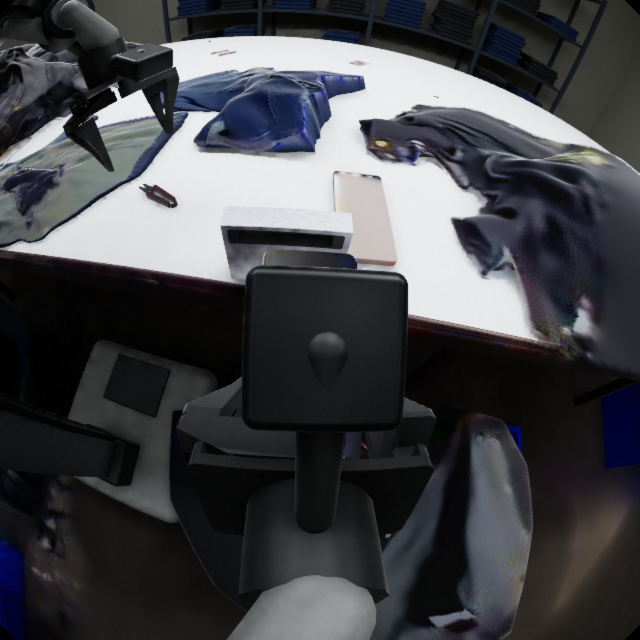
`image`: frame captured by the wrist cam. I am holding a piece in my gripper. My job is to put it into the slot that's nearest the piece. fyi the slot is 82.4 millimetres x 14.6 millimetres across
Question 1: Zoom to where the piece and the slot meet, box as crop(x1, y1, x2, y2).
crop(140, 60, 410, 330)
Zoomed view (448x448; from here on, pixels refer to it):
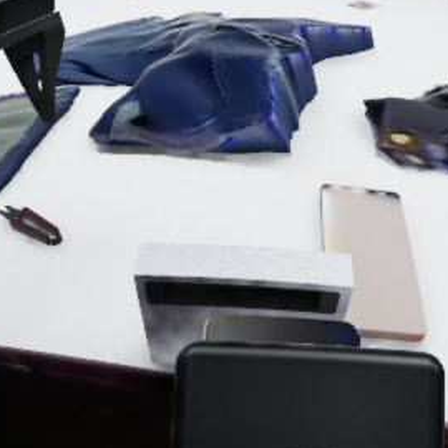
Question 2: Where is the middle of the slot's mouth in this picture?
(241, 296)
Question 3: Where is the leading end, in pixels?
(283, 320)
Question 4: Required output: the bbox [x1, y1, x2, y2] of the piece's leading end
[210, 311, 356, 330]
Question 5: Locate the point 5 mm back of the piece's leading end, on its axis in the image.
(282, 328)
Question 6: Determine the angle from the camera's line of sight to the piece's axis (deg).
58°
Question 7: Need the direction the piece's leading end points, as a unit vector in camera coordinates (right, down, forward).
[0.02, -0.94, 0.34]
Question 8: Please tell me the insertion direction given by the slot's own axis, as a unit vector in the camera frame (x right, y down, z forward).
[0.00, -0.89, 0.45]
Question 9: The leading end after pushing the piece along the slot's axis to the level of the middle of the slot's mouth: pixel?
(283, 297)
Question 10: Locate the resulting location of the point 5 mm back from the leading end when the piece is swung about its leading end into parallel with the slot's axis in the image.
(282, 328)
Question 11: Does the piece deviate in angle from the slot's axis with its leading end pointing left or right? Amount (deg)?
0°
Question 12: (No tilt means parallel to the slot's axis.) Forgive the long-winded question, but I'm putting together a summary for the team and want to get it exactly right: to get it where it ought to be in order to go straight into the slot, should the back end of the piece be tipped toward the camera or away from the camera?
Toward
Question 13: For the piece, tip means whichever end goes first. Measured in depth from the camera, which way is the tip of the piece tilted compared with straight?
Toward the camera
